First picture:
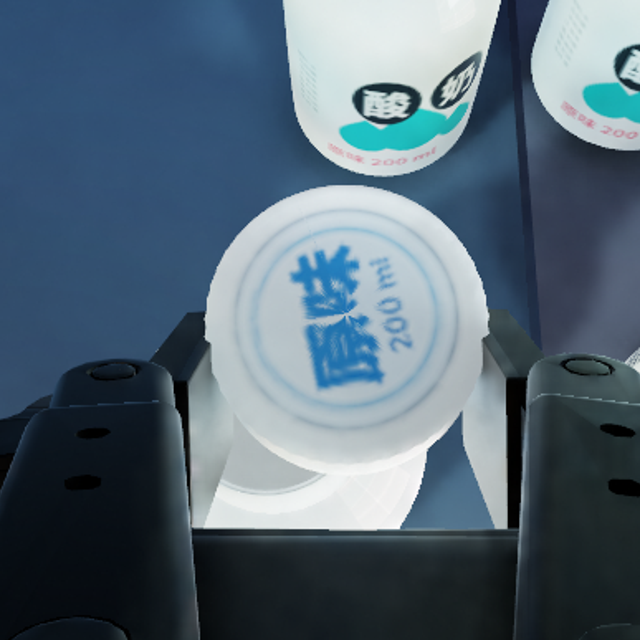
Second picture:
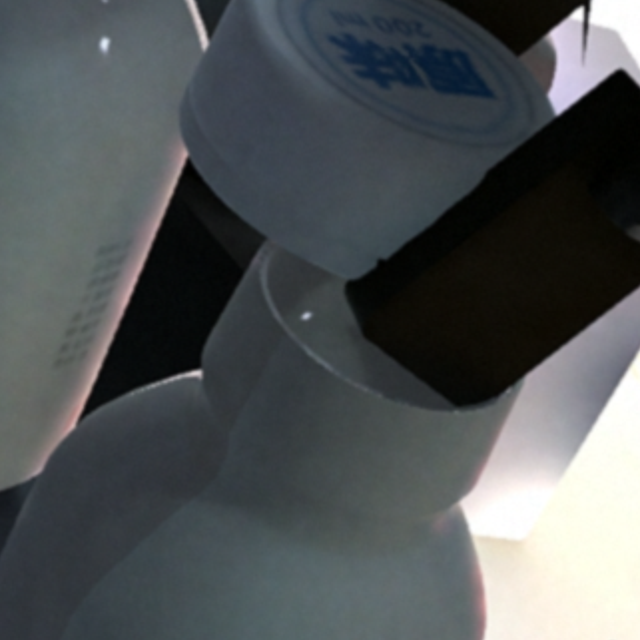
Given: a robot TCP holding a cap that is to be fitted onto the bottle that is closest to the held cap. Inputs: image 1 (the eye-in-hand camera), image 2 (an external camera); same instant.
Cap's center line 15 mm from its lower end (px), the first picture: [346, 317]
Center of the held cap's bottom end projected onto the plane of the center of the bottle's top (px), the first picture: [346, 351]
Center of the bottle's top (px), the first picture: [268, 391]

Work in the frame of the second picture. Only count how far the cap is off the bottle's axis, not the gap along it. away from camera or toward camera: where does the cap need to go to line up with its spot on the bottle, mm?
toward camera, 7 mm
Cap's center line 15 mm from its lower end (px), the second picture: [400, 71]
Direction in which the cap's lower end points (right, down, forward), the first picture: [0.02, 0.38, 0.93]
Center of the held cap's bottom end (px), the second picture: [343, 178]

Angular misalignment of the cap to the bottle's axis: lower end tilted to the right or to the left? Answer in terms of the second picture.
Left

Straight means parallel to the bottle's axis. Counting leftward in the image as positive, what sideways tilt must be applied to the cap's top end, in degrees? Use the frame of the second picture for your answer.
2°
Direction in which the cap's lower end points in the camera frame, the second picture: [-0.45, 0.74, 0.50]
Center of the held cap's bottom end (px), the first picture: [346, 339]
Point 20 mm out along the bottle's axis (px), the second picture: [468, 172]
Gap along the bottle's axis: 8 mm
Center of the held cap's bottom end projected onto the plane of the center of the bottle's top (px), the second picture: [314, 236]

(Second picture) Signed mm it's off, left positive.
12 mm

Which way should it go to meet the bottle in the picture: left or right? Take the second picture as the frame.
Right
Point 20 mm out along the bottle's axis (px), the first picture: [258, 365]
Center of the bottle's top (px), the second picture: [393, 314]

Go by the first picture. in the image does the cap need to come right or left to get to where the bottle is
left
